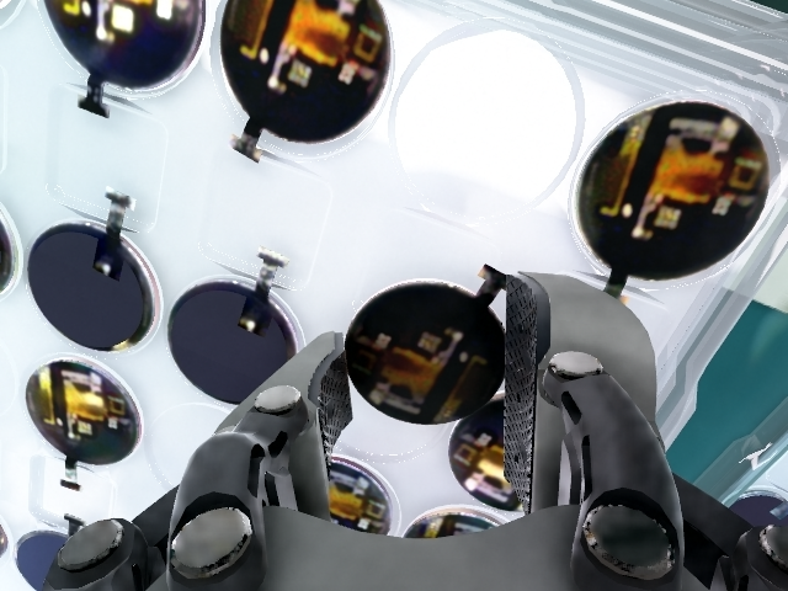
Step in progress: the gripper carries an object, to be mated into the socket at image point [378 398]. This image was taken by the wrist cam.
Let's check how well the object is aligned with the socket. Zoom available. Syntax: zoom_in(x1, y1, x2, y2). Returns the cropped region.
zoom_in(210, 101, 700, 591)
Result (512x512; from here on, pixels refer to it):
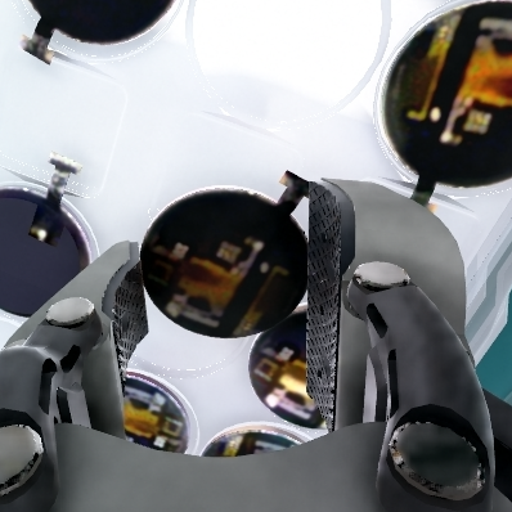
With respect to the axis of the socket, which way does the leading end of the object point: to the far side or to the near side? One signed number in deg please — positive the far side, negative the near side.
-3
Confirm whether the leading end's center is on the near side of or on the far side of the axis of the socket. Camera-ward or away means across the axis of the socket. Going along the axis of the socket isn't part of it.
Near side
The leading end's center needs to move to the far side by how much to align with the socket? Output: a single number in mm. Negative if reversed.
26
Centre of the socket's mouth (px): (175, 311)
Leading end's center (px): (224, 263)
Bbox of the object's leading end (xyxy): [141, 184, 310, 332]
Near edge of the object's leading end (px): (246, 186)
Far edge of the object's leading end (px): (205, 329)
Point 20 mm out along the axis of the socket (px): (162, 350)
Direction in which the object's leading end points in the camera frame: [0.07, -0.39, 0.92]
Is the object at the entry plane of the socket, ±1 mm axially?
No
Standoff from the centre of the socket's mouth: 11 mm
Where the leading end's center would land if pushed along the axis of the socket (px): (227, 246)
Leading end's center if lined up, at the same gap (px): (168, 332)
